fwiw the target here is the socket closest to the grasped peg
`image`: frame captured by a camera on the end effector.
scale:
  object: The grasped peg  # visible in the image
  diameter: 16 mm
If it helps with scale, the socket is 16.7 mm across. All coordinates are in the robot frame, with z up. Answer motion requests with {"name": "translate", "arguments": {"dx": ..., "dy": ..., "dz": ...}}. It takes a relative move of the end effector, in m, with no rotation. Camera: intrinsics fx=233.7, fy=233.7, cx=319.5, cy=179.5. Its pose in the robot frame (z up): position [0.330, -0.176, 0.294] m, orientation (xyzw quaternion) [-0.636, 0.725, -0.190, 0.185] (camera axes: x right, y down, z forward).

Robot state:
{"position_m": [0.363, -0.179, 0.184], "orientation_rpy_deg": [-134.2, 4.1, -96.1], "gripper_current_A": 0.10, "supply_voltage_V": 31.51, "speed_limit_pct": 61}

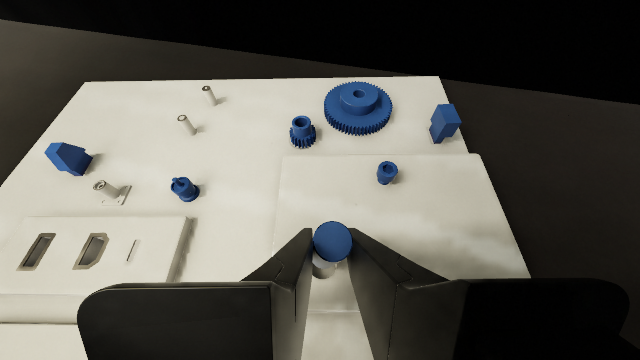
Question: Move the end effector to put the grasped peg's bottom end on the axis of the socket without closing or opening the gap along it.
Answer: {"name": "translate", "arguments": {"dx": -0.004, "dy": 0.002, "dz": 0.000}}
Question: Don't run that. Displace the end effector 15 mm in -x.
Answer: {"name": "translate", "arguments": {"dx": -0.015, "dy": 0.000, "dz": 0.000}}
